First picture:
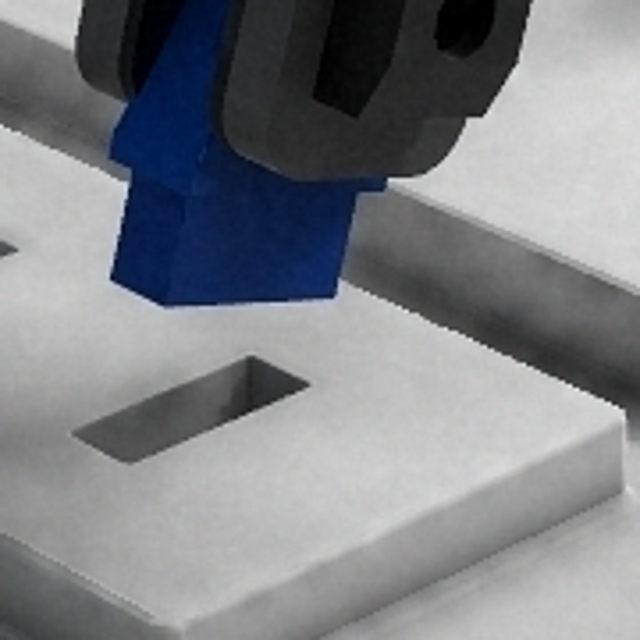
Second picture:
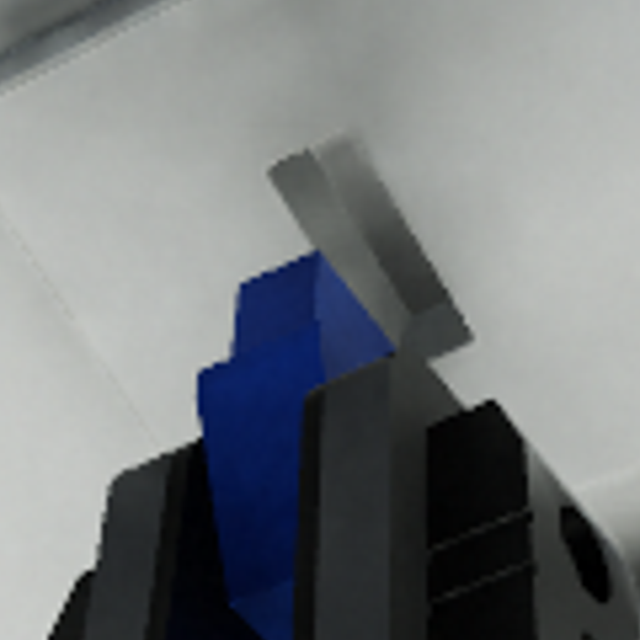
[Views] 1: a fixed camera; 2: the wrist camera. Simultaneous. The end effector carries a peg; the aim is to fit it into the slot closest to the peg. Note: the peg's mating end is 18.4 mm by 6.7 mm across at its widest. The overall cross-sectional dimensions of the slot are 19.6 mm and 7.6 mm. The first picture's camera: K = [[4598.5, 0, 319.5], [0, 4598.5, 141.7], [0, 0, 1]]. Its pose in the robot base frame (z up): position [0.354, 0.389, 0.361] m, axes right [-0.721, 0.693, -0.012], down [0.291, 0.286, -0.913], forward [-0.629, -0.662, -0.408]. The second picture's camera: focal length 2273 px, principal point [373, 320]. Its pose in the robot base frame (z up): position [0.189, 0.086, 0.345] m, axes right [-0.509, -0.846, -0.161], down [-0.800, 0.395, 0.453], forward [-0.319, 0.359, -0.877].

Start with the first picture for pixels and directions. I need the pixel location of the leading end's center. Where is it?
[223, 289]
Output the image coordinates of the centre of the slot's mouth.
[190, 407]
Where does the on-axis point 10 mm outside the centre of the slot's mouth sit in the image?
[187, 294]
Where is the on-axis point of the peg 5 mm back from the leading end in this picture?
[236, 229]
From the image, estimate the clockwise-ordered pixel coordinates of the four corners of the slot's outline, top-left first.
[65, 431], [250, 353], [313, 384], [128, 464]
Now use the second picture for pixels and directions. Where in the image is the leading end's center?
[345, 351]
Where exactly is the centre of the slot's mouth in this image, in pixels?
[371, 255]
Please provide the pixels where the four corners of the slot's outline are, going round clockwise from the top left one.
[263, 169], [349, 127], [476, 341], [391, 377]
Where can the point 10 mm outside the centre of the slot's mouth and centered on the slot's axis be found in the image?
[348, 315]
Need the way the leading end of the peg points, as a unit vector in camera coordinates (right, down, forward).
[0.03, -0.67, 0.74]
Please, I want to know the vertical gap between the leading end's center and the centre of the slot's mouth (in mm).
10.2 mm
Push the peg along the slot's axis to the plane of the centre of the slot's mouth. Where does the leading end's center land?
[368, 289]
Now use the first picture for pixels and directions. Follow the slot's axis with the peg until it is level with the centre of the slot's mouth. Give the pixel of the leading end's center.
[226, 404]
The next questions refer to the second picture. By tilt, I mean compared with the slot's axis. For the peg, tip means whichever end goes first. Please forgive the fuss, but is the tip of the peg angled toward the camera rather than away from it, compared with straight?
Yes
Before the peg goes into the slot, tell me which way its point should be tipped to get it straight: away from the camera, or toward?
Away
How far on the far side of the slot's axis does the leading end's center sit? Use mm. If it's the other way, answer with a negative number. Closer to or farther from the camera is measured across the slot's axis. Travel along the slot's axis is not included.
+2.8
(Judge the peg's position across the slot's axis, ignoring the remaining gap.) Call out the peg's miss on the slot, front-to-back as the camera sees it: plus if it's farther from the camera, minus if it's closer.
+2.8 mm
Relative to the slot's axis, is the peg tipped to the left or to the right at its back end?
right
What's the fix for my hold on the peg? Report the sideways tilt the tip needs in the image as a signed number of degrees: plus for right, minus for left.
12°
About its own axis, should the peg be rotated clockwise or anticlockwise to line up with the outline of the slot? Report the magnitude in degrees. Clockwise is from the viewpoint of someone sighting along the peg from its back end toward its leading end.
anticlockwise, 1°
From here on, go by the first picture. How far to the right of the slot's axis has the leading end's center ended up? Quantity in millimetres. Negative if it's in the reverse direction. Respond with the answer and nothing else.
+2.8
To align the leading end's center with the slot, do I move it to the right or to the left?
left
